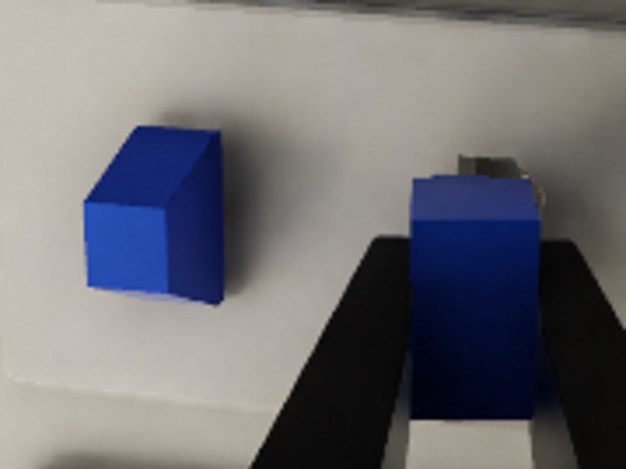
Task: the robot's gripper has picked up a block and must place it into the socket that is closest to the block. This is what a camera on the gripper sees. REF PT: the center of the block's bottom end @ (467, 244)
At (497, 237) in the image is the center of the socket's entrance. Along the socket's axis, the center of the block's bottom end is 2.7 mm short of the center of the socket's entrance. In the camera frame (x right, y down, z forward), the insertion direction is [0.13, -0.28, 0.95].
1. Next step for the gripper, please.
Tilt the block's rear end 13° left and 3° up in the image, pivoting on its leading end. Shift the block 3 mm right. Then push it straight in.
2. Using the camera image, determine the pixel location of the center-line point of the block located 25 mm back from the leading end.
(473, 321)
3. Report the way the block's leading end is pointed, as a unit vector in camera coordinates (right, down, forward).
[-0.09, -0.33, 0.94]
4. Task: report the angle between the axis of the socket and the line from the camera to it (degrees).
18°
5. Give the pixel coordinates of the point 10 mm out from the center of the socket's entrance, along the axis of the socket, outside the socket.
(481, 259)
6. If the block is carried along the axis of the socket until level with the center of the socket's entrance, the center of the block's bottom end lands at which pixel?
(471, 238)
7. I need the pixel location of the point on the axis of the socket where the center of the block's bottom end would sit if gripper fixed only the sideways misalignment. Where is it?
(493, 243)
